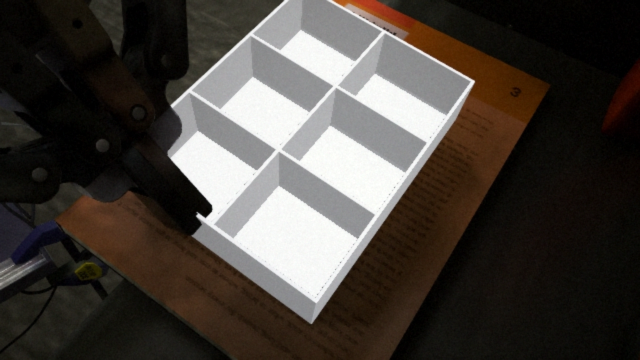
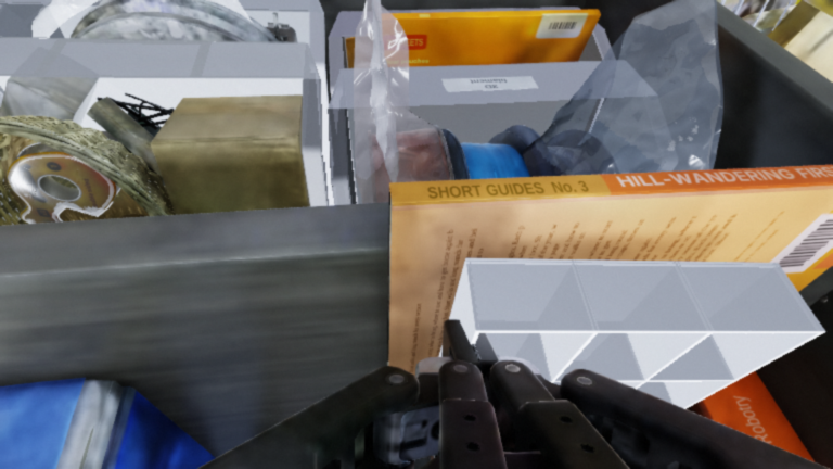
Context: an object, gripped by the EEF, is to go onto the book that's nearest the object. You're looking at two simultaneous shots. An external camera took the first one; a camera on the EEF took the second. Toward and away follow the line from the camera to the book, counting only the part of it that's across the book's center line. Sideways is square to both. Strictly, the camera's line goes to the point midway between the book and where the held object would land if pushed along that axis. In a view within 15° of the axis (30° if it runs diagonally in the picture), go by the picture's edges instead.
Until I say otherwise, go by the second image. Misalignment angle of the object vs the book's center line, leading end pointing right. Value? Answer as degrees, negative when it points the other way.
6
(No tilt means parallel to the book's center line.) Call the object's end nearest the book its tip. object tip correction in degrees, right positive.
-6
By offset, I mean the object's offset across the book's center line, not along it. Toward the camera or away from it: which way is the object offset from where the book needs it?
Toward
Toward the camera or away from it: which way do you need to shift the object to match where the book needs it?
Away
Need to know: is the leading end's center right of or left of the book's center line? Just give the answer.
left
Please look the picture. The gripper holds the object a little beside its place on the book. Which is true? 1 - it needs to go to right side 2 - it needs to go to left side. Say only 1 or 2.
1
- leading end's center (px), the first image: [304, 154]
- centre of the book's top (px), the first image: [338, 141]
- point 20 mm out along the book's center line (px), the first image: [343, 113]
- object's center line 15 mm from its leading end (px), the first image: [306, 135]
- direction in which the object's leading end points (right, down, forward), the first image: [-0.08, 0.47, 0.88]
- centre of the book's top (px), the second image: [613, 300]
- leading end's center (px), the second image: [579, 318]
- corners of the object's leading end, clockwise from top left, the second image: [464, 257], [777, 261], [655, 358], [438, 359]
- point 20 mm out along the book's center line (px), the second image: [633, 339]
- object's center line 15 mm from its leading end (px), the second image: [589, 350]
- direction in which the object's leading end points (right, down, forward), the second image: [-0.03, -0.78, 0.62]
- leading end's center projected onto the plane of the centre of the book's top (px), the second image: [571, 299]
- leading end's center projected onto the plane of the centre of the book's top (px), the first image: [303, 167]
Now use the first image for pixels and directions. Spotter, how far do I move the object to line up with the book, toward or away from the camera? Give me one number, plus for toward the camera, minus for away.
-18 mm
